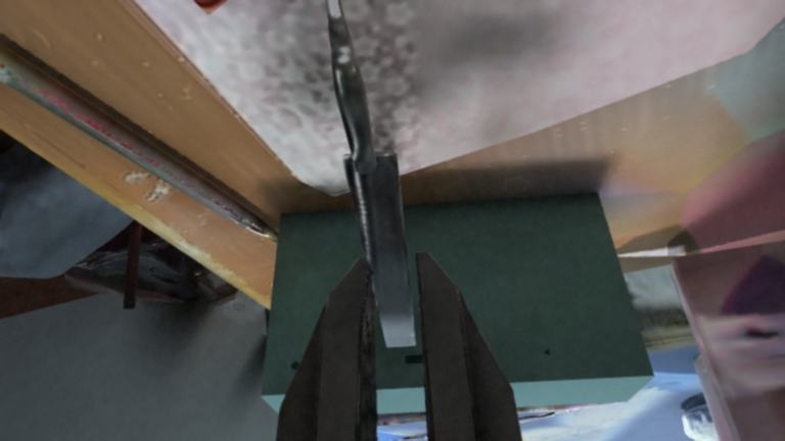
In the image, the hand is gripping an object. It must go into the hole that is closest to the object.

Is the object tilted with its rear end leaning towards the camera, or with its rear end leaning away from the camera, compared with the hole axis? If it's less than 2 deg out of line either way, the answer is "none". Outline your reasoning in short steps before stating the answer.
If it were straight, the object would be seen about 21° from end-on
It's seen about 20° from end-on
Its rear end leans 21 - 20 = 1° towards the camera, so its leading end points away from the camera
Answer: none
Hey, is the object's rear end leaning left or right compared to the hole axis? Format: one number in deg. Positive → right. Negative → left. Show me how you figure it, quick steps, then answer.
Leading end at (401, 344)
50 mm back along its center line: (389, 274)
If it were straight, that would be at (389, 272)
The difference has a component of 0.7 px left
At about 4.02 px/mm, that's 0.7 / 4.02 = 0.2 mm
Its rear end leans asin(0.2 / 50) = 0° that way
Answer: 0
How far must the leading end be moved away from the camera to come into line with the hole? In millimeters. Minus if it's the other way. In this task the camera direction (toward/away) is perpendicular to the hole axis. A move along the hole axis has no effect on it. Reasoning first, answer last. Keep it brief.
Leading end at (401, 344), hole at (420, 359)
Gap along the axis ≈ 10.8 mm
Pushed straight in, it lands at (403, 355)
Its miss has a component of 5.6 px away from the camera
Scale that way ≈ 2.84 px/mm
Offset = 5.6 / 2.84 = 2.0 mm
Answer: -2.0
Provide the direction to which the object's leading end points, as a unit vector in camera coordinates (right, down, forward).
[0.07, 0.54, 0.84]
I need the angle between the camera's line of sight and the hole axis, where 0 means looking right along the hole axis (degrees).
19 deg
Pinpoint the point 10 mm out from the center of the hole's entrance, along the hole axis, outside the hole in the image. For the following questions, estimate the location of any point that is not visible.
(419, 348)
